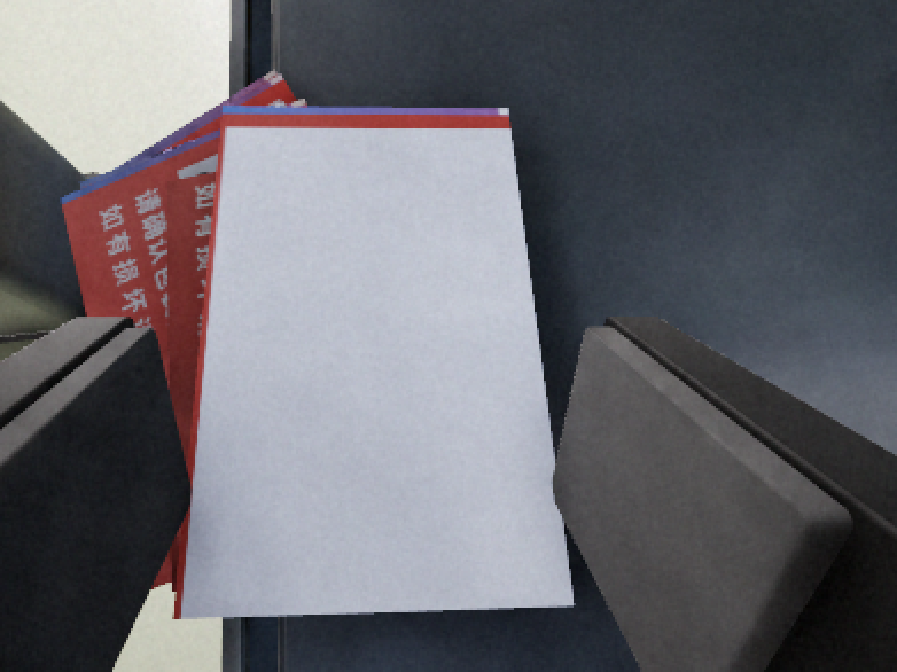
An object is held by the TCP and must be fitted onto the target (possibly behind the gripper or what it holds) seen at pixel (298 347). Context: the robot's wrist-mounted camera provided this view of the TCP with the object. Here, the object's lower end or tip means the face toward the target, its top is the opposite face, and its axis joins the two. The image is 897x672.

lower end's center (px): (370, 317)
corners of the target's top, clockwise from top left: (164, 179), (411, 130), (471, 564), (168, 594)
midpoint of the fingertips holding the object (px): (374, 418)
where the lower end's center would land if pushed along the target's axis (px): (381, 341)
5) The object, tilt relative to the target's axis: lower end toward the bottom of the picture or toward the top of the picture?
down
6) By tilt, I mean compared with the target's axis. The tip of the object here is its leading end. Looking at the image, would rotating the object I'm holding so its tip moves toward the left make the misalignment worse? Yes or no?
Yes
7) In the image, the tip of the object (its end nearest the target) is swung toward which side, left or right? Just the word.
left
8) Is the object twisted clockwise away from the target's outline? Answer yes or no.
Yes
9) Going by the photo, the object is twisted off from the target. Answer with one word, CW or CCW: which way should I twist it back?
CCW
